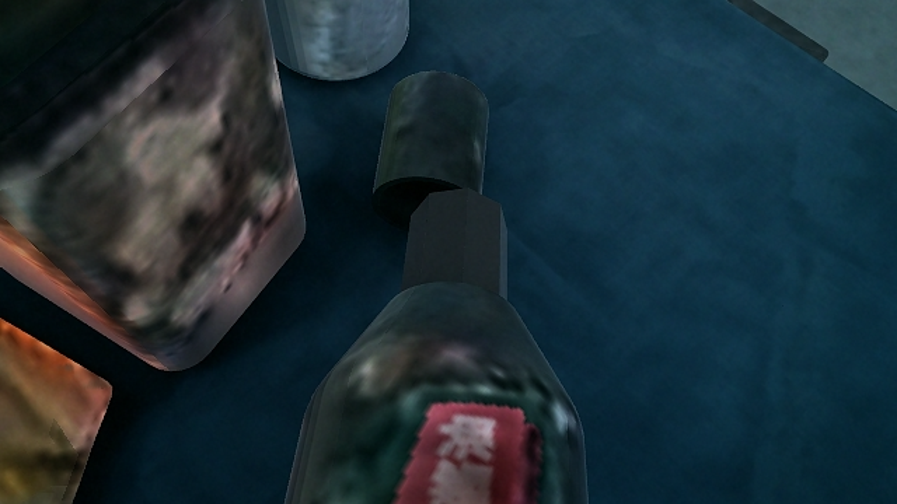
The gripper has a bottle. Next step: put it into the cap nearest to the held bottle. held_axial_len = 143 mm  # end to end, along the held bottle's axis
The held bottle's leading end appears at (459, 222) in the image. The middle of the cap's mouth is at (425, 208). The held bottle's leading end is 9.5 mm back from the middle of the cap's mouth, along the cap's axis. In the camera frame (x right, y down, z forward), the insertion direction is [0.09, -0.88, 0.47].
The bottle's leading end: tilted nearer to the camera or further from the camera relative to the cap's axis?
Further
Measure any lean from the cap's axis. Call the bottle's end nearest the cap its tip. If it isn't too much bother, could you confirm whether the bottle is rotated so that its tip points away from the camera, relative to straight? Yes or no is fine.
Yes
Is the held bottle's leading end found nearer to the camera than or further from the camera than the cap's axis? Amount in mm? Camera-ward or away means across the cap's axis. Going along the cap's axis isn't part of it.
Nearer, 10.8 mm
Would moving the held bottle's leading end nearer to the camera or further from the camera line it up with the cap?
Further
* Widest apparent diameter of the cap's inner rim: 95 px
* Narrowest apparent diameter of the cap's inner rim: 50 px
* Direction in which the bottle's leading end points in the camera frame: [0.07, -0.75, 0.66]
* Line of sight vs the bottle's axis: 46°
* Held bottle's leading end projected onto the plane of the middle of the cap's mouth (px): (462, 188)
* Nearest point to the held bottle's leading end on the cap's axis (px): (421, 241)
